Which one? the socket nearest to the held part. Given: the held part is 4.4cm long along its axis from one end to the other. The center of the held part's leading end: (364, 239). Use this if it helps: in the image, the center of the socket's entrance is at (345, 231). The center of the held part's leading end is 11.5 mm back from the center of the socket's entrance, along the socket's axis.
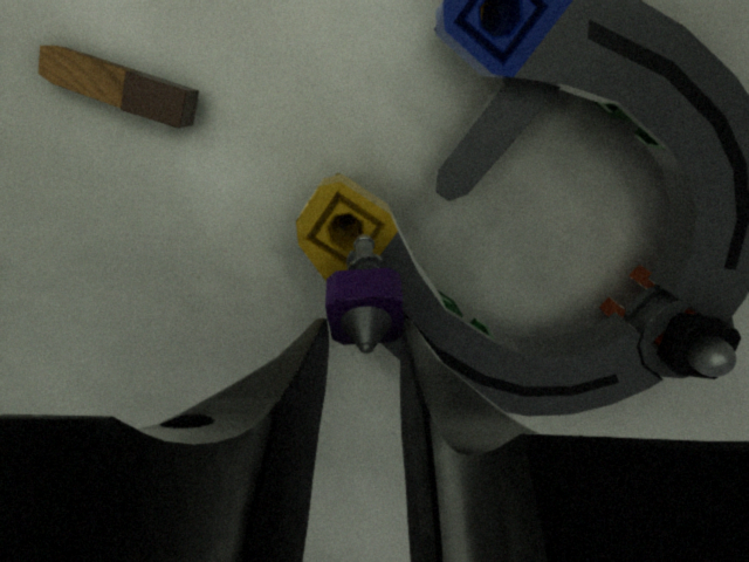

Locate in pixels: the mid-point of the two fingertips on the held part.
(367, 314)
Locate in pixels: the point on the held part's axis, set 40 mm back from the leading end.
(366, 339)
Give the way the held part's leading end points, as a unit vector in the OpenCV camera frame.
[-0.03, -0.74, 0.67]
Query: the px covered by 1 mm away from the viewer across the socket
2.8
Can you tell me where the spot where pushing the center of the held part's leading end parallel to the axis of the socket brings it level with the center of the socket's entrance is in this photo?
(363, 230)
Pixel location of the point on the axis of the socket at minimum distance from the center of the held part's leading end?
(344, 241)
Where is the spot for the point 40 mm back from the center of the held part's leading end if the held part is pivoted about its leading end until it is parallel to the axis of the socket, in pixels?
(364, 284)
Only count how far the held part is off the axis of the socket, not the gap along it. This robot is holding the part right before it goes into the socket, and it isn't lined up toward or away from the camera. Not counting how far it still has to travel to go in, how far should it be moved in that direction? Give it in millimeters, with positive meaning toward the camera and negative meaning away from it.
-1 mm
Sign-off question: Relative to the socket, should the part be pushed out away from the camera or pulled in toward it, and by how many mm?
Out away from the camera, 1 mm
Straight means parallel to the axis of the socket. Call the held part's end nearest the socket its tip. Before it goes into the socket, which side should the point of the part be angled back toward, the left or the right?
It should be angled back toward the right.
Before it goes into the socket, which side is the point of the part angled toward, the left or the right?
It's angled toward the left.
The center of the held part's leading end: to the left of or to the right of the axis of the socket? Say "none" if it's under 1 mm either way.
Right
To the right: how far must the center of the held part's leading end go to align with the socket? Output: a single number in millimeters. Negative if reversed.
-6
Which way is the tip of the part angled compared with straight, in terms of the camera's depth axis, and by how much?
Toward the camera, 26°
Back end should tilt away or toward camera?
toward
